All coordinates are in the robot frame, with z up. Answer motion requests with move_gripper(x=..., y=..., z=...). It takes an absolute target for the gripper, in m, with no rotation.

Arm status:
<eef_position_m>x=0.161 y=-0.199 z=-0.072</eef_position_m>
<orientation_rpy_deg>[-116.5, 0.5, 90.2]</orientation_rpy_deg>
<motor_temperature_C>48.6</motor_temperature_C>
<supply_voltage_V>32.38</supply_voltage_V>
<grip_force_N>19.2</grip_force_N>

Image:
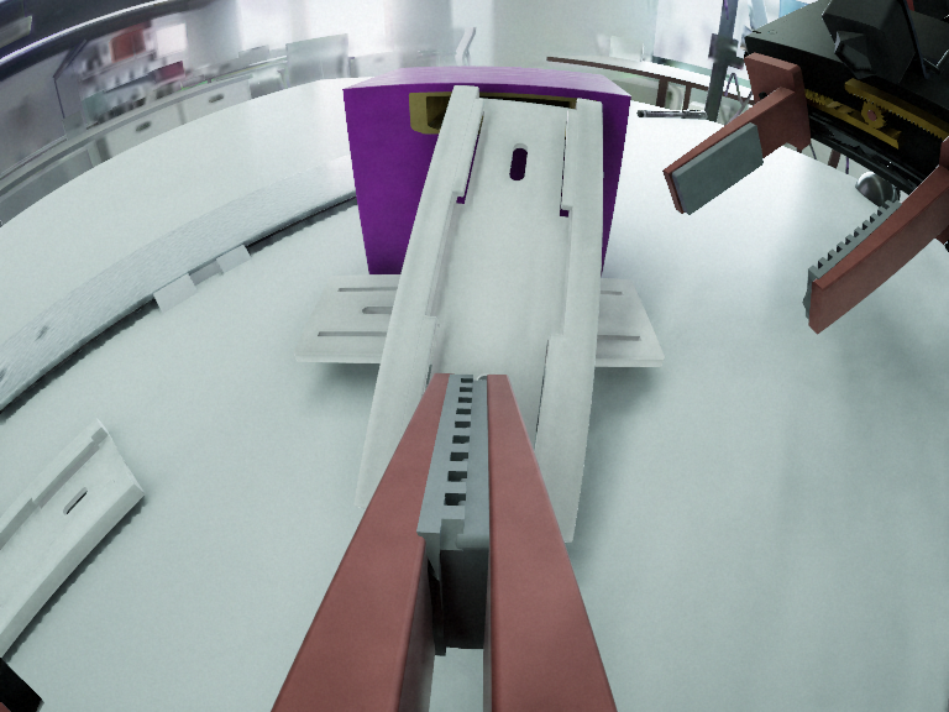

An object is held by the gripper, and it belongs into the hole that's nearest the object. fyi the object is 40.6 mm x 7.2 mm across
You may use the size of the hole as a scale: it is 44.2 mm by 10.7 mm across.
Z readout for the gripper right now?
-0.072 m
